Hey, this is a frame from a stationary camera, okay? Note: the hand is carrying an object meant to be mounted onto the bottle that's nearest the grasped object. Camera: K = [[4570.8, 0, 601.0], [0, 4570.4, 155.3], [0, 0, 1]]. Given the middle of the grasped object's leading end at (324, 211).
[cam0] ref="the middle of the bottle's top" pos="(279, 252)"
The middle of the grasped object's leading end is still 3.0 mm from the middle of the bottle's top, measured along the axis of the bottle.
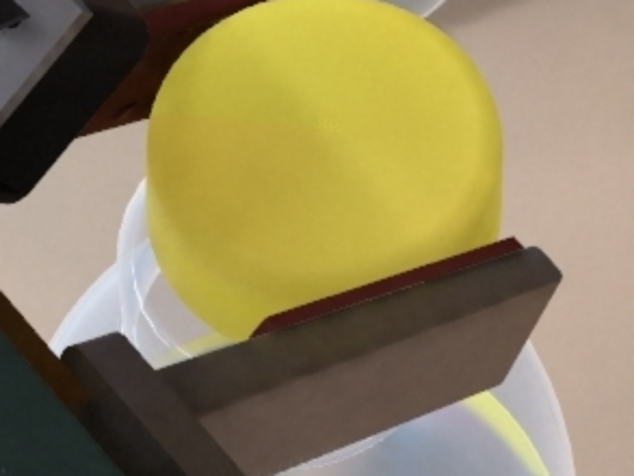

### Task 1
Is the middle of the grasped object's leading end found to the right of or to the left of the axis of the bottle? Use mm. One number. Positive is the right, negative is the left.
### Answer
5
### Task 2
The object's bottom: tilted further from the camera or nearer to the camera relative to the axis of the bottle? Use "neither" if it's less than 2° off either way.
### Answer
neither
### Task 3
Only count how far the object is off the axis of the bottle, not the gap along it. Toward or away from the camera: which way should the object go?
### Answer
Toward the camera
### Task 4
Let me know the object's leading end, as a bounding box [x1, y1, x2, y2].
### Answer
[147, 63, 500, 365]
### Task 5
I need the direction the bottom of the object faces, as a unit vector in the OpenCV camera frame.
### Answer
[-0.06, 0.53, 0.85]
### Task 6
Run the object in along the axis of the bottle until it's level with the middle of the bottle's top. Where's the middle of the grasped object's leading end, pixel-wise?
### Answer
(324, 224)
